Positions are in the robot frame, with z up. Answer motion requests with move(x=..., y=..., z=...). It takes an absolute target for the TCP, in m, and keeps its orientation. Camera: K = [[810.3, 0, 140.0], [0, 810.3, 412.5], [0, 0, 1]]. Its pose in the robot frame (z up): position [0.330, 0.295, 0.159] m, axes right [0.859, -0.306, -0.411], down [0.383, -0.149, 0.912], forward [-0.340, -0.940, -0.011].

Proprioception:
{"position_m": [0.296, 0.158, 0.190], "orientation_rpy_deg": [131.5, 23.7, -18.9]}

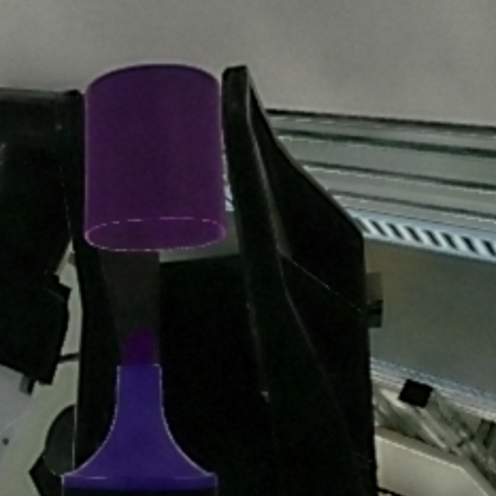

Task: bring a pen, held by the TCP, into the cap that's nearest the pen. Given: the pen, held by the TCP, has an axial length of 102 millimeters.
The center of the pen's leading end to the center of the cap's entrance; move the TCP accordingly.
move(x=0.288, y=0.150, z=0.172)
